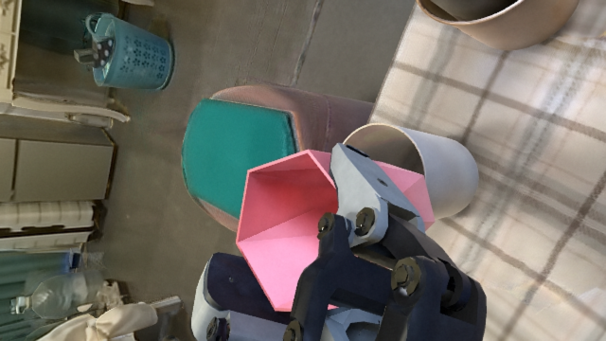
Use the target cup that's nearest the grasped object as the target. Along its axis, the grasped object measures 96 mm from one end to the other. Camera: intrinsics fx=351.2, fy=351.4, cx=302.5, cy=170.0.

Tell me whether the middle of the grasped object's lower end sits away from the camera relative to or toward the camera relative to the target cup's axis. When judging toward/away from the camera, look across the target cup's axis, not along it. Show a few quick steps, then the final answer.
Leading end at (392, 204), target cup at (374, 177)
Gap along the axis ≈ 4.8 mm
Pushed straight in, it lands at (396, 204)
Its miss has a component of 20.4 px toward the camera
Scale that way ≈ 1.34 px/mm
Offset = 20.4 / 1.34 = 15.2 mm
So: Toward

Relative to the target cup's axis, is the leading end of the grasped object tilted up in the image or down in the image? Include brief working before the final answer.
Leading end at (392, 204)
50 mm back along its center line: (350, 217)
If it were straight, that would be at (342, 209)
The difference has a component of 7.7 px down in the image
At about 1.93 px/mm, that's 7.7 / 1.93 = 4.0 mm
Its tail end leans asin(4.0 / 50) = 5° that way, so its leading end points up in the image
So: Up

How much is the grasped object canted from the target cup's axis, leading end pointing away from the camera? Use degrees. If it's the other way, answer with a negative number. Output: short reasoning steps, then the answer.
Leading end at (392, 204)
50 mm back along its center line: (350, 217)
If it were straight, that would be at (342, 209)
The difference has a component of 6.4 px toward the camera
At about 1.53 px/mm, that's 6.4 / 1.53 = 4.2 mm
Its tail end leans asin(4.2 / 50) = 5° that way, so its leading end points away from the camera
So: 5

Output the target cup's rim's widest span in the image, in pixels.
106 px

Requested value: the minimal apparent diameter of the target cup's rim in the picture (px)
91 px

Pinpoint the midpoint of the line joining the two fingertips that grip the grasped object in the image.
(300, 199)

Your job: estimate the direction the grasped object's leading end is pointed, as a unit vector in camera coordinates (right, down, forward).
[0.63, -0.05, 0.77]

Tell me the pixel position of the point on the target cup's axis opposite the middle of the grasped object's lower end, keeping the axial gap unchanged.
(370, 177)
